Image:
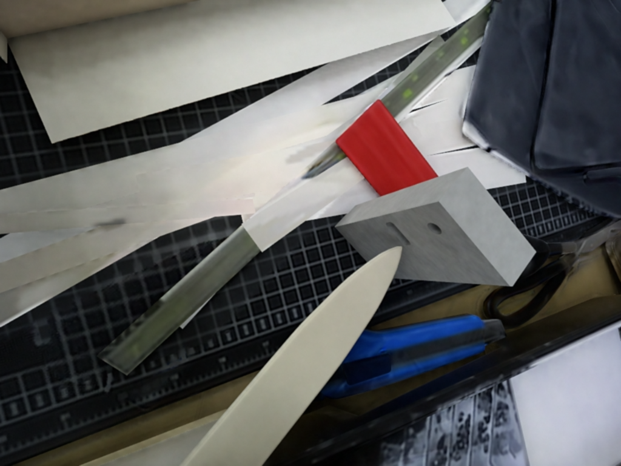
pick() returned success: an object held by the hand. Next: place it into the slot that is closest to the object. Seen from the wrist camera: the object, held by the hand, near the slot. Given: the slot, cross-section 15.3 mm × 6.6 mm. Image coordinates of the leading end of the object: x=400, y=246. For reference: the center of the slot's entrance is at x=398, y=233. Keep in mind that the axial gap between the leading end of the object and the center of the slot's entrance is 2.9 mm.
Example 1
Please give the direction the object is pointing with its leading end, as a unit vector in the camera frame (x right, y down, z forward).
[0.65, -0.69, 0.31]
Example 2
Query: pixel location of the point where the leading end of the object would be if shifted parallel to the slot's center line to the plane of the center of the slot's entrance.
x=404, y=242
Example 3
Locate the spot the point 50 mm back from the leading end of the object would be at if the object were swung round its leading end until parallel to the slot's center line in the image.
x=334, y=325
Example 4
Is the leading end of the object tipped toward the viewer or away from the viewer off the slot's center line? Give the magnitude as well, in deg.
away, 1.1°
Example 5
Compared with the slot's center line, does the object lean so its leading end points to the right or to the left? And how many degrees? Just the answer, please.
left, 0.6°
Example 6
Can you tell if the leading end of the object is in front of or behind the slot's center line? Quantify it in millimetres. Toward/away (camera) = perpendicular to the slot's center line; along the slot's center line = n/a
behind, 3 mm
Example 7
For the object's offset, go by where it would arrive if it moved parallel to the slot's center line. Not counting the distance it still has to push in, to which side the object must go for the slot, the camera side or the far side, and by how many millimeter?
To the camera side, 3 mm.
